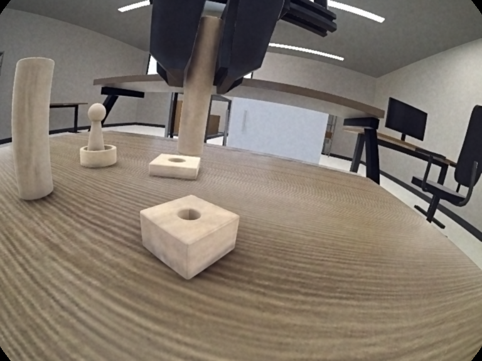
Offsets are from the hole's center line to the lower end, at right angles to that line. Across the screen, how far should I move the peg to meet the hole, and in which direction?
1 mm to the right
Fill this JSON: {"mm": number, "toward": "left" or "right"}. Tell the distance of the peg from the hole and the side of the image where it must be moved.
{"mm": 1, "toward": "right"}
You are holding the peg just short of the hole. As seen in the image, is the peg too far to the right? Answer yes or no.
No
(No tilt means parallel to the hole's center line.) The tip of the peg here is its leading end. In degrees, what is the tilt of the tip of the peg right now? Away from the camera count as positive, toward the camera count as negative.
+5°
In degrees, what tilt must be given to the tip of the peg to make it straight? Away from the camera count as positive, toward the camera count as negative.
-5°
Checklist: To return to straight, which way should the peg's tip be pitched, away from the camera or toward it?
The tip should be pitched 5° toward the camera.
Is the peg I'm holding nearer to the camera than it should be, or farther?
It's nearer than it should be.
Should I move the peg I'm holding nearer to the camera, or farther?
I should move it farther.
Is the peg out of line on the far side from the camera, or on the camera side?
On the camera side, 3 mm.
